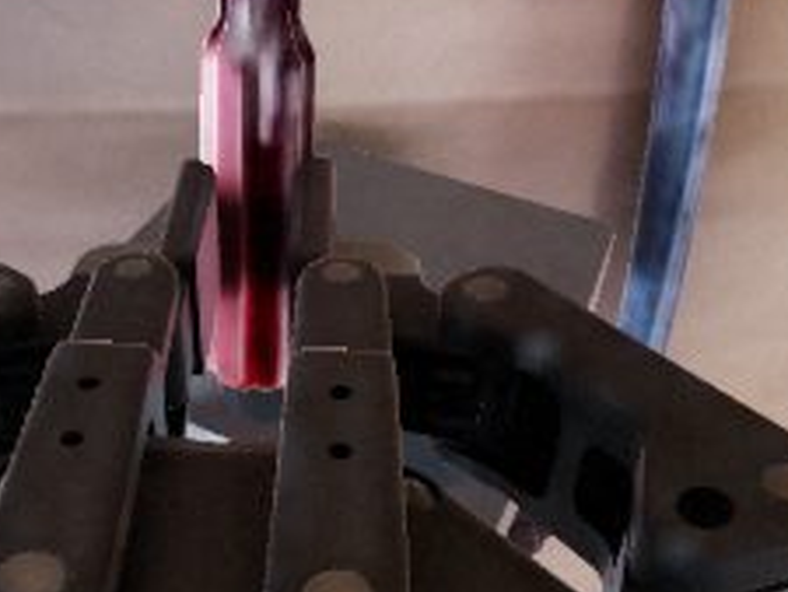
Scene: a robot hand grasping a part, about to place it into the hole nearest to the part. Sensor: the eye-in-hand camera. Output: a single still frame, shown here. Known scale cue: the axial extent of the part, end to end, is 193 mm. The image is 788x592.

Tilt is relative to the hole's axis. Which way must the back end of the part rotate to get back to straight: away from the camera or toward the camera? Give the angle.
Toward the camera, 18.9°
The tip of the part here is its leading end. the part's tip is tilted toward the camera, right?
yes
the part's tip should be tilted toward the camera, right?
no
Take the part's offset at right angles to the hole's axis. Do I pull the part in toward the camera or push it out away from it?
Push it out away from the camera, 9 mm.
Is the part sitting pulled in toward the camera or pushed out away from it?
Pulled in toward the camera, 9 mm.
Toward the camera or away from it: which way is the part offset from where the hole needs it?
Toward
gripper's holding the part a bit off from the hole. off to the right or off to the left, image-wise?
to the left
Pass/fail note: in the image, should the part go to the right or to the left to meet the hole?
To the right
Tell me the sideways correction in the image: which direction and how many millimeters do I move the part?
Right, 3 mm
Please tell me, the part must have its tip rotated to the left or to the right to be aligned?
To the right.
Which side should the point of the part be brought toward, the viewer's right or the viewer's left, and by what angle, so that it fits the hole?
The viewer's right, 2.6°
